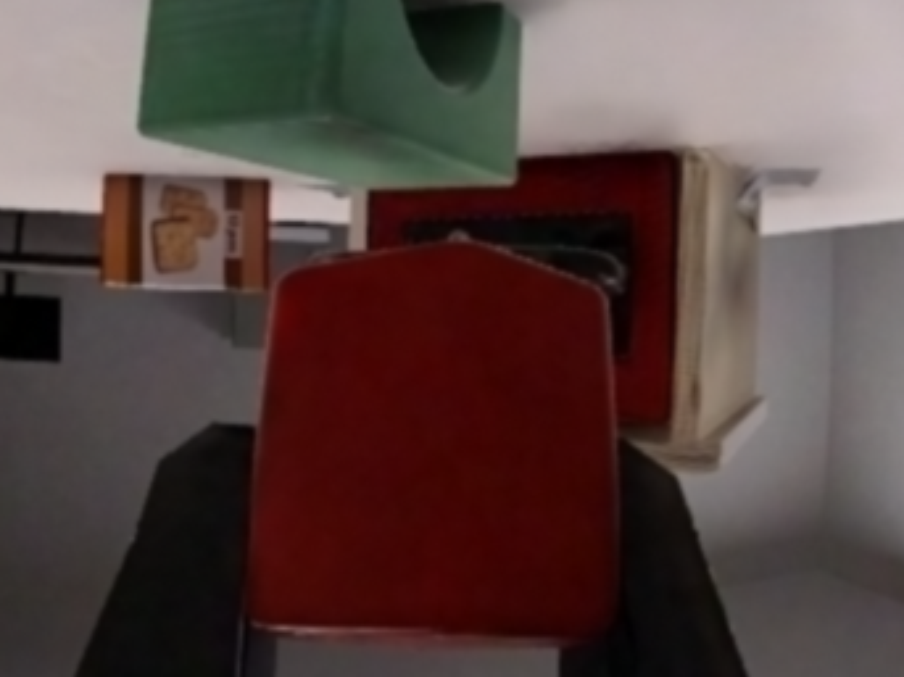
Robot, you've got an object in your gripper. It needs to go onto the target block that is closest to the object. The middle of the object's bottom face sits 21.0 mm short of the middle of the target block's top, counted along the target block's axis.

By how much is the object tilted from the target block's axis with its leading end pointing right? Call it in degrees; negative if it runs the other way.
2
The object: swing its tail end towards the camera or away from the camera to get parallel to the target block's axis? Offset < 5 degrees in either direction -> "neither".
Away
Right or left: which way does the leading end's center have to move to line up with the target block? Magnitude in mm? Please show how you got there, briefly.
Leading end at [438, 314], target block at [352, 164]
Gap along the axis ≈ 21.0 mm
Pushed straight on, it lands at [442, 150]
Its miss has a component of 88.9 px right
Scale that way ≈ 7.3 px/mm
Offset = 88.9 / 7.3 = 12.2 mm
Answer: 12.2 mm left
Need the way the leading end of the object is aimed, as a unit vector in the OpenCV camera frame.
[0.02, -0.86, 0.51]
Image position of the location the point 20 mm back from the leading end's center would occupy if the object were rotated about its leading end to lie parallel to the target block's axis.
[435, 468]
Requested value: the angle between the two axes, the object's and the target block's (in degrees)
26
